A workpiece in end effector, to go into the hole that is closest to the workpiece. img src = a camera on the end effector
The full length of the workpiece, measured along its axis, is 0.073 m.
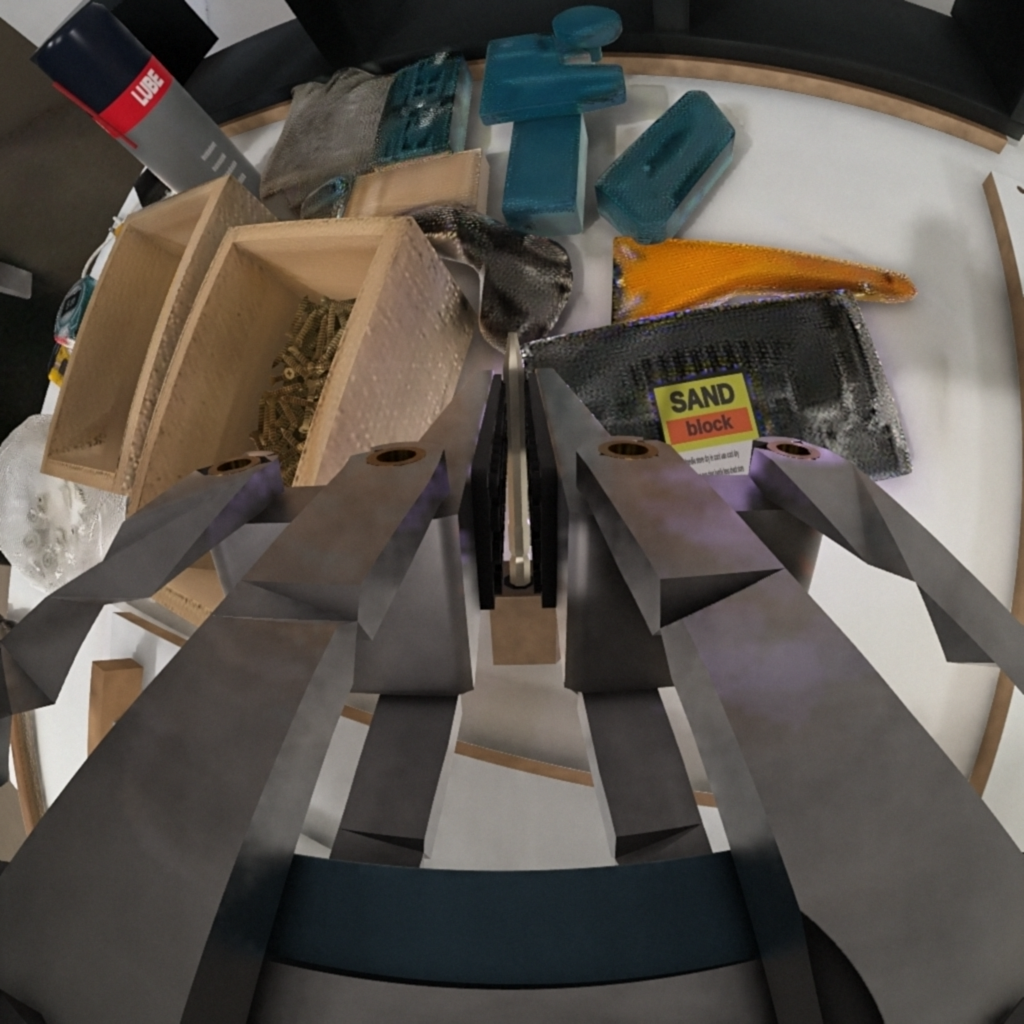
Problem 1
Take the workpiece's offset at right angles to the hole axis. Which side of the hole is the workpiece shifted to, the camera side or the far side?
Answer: The camera side, 3 mm.
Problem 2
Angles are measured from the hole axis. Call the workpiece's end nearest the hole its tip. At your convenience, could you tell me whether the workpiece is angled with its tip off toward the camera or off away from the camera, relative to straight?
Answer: Away
